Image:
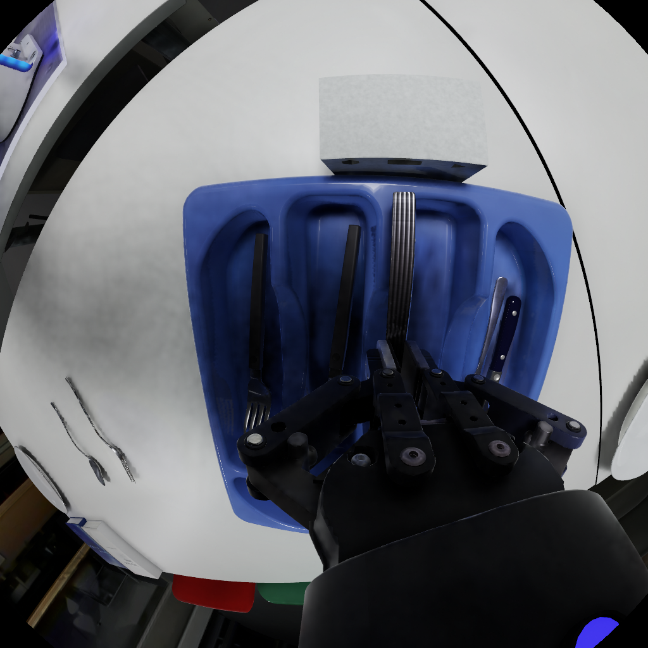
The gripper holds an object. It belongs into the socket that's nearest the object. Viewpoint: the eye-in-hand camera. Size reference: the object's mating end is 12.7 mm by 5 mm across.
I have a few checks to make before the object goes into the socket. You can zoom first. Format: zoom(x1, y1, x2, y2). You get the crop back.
zoom(310, 110, 470, 270)
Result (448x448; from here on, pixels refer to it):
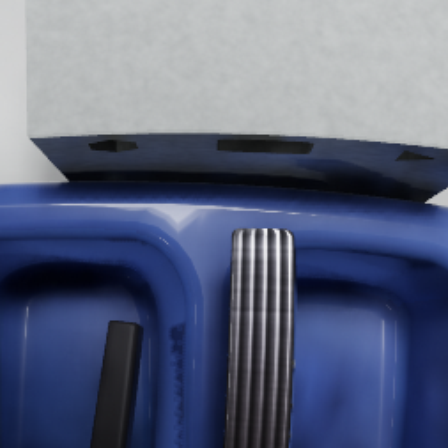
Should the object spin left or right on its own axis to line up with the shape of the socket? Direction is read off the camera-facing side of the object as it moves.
Right
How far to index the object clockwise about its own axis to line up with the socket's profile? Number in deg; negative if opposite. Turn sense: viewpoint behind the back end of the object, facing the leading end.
11
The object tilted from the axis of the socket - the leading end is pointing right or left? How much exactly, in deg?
1 degree right
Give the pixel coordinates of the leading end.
[264, 229]
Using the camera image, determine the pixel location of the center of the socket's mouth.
[264, 146]
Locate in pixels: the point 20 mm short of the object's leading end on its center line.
[261, 334]
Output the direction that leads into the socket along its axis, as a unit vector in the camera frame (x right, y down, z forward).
[-0.01, -0.95, -0.31]
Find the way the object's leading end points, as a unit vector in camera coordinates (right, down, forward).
[0.00, -0.95, -0.33]
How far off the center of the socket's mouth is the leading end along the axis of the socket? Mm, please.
17 mm
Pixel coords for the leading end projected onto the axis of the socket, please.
[266, 231]
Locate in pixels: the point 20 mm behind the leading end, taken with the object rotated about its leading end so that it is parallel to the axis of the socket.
[264, 334]
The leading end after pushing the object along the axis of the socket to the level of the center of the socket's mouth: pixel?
[262, 144]
